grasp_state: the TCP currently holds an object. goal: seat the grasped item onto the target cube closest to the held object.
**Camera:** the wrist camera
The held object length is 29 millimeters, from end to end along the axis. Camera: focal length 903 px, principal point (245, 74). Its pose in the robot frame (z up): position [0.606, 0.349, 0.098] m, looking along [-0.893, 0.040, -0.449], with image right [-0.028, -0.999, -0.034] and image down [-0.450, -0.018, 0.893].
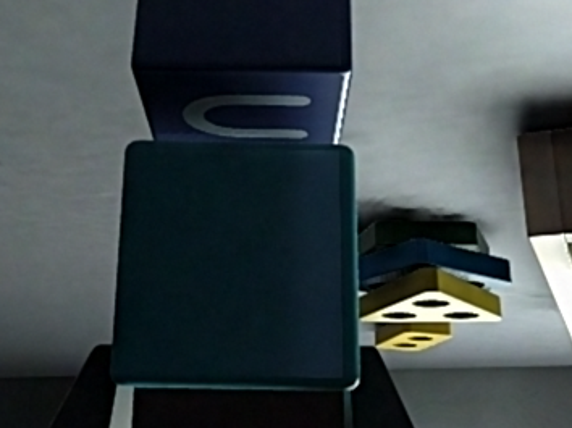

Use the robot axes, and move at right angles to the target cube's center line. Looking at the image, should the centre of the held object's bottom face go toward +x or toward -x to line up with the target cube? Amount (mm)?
0 mm
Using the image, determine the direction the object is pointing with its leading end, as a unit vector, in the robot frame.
[0.14, 0.01, -0.99]
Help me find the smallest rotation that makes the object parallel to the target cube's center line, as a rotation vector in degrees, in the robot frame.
[-1, 8, 0]
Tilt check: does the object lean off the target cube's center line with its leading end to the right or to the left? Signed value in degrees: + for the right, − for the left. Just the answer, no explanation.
-1
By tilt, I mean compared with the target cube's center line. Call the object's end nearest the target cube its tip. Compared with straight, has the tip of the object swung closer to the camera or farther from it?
closer
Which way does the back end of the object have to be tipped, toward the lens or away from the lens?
Toward the lens
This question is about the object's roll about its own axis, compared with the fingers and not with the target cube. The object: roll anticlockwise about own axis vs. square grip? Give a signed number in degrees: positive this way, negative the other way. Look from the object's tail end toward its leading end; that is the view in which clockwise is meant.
-3
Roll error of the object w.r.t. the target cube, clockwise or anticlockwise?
Clockwise
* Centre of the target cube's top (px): (243, 115)
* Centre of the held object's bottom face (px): (239, 165)
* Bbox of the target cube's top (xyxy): [126, 66, 354, 155]
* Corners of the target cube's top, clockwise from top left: (126, 66), (354, 70), (339, 155), (153, 151)
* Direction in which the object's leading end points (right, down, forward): [0.02, -0.95, 0.32]
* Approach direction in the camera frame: [0.03, -0.89, 0.45]
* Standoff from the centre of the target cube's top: 7 mm
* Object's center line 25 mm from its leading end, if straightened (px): (231, 349)
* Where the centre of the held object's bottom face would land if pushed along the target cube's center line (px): (241, 116)
